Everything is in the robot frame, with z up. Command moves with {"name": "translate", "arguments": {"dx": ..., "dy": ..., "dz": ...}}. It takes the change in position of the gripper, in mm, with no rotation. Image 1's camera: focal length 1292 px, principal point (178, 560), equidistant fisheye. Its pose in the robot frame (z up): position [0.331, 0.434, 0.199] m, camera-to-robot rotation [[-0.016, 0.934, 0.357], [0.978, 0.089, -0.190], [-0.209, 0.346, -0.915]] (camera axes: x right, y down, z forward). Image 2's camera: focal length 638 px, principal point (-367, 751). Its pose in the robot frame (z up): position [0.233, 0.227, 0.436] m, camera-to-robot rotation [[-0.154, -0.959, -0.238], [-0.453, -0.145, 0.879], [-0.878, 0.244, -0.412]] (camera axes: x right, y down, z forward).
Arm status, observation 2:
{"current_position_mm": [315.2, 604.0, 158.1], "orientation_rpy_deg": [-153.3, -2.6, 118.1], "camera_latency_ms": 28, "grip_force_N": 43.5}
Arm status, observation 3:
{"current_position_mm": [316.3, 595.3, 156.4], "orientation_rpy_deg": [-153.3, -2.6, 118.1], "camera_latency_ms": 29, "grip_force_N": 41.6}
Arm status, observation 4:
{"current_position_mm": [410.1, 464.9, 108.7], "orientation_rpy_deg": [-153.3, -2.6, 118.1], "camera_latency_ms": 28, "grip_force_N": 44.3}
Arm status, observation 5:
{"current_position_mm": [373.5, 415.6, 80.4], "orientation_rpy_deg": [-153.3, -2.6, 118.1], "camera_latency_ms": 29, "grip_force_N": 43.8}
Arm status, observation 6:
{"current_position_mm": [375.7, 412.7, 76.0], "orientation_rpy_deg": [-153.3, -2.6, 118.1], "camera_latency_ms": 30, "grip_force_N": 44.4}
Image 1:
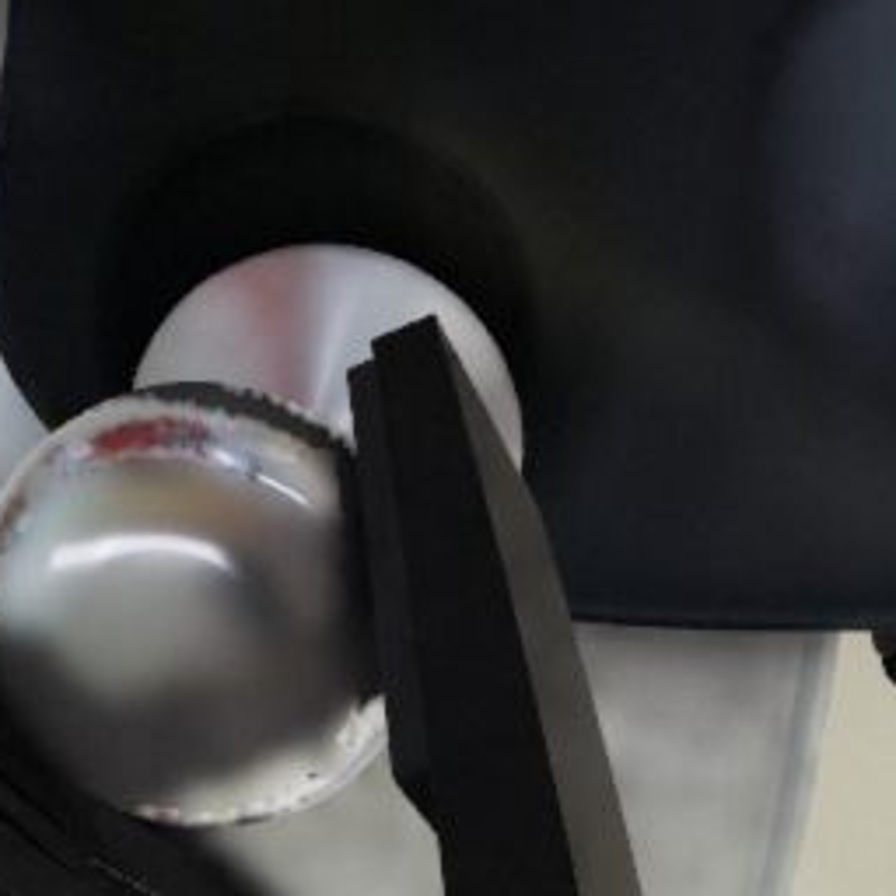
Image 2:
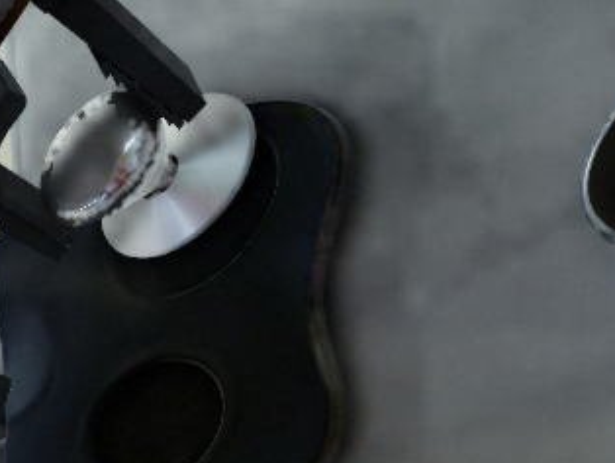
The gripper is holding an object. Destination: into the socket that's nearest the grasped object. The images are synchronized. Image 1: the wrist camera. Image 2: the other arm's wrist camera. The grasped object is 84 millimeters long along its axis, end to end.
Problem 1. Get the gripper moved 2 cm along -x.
{"name": "translate", "arguments": {"dx": -20.0, "dy": 0.0, "dz": 0.0}}

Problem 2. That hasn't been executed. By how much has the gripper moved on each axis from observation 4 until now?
[-34.4, -52.2, -32.7]

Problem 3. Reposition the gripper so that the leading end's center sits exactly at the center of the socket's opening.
{"name": "translate", "arguments": {"dx": -15.9, "dy": -2.7, "dz": -4.7}}

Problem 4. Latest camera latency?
30 ms
